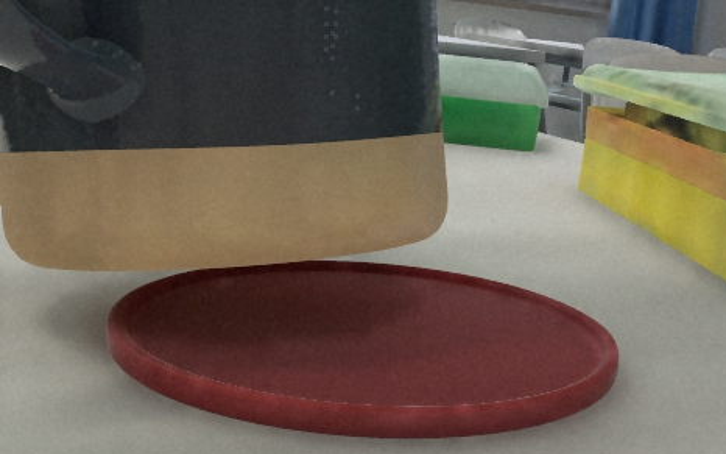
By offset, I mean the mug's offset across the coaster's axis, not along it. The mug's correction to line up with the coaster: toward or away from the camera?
Toward
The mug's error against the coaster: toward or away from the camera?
Away
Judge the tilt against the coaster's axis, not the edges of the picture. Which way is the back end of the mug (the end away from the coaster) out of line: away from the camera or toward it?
Away from the camera
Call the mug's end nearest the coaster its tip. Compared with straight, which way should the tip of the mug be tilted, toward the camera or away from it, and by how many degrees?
Away from the camera, 7°
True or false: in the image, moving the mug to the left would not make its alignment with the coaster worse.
False
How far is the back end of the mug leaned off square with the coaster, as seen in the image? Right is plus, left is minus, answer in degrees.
-7°
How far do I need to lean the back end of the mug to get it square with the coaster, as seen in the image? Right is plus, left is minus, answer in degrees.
7°
